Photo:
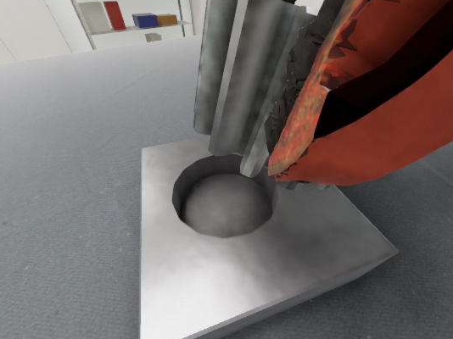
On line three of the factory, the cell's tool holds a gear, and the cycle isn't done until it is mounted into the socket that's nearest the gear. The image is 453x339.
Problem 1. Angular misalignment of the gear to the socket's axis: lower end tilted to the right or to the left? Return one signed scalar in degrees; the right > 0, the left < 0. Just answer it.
-14
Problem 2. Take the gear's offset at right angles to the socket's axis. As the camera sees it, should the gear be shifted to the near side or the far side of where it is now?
the far side
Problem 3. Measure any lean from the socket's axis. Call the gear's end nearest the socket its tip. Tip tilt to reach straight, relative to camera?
2° away from the camera.
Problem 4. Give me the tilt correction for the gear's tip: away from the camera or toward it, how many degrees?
Away from the camera, 2°
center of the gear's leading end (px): (269, 131)
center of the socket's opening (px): (225, 187)
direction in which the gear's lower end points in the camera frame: [-0.23, 0.71, 0.67]
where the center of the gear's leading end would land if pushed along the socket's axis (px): (258, 204)
